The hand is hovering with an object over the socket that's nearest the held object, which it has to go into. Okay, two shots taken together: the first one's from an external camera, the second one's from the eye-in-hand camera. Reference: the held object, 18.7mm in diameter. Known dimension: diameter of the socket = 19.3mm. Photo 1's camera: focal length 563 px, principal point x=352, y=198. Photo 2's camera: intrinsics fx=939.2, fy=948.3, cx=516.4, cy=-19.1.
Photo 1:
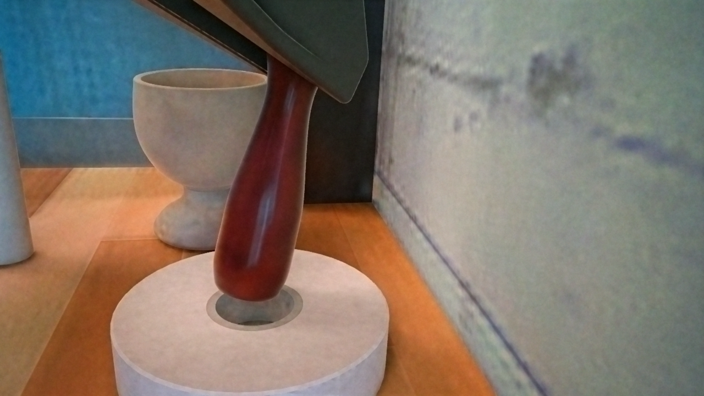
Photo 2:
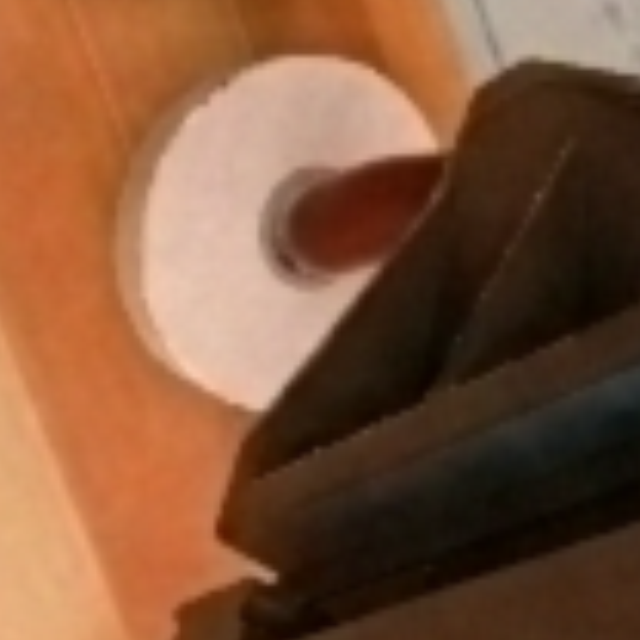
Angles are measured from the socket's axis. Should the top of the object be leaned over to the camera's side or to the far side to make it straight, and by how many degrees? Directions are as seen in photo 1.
To the camera's side, 9 degrees.
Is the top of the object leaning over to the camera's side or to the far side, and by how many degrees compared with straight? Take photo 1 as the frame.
To the far side, 9 degrees.
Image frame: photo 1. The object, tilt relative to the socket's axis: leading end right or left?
Left
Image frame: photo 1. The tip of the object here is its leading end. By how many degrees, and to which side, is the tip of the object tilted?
13° to the left
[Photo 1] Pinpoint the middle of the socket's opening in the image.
x=255, y=303
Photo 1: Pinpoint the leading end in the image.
x=246, y=289
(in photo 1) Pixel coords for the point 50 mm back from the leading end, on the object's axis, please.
x=291, y=88
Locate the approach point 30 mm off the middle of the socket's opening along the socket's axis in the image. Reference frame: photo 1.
x=253, y=190
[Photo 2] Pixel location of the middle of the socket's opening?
x=315, y=226
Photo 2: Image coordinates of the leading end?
x=314, y=231
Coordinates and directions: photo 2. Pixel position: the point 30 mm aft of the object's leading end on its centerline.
x=418, y=199
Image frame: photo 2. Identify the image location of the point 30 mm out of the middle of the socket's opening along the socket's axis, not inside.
x=398, y=238
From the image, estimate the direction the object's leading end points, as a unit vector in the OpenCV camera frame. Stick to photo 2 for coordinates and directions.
[-0.73, 0.34, 0.60]
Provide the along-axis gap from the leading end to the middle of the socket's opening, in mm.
3.9 mm
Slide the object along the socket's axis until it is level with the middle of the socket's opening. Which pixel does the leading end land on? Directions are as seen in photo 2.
x=305, y=229
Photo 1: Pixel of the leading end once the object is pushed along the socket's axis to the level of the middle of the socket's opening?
x=246, y=303
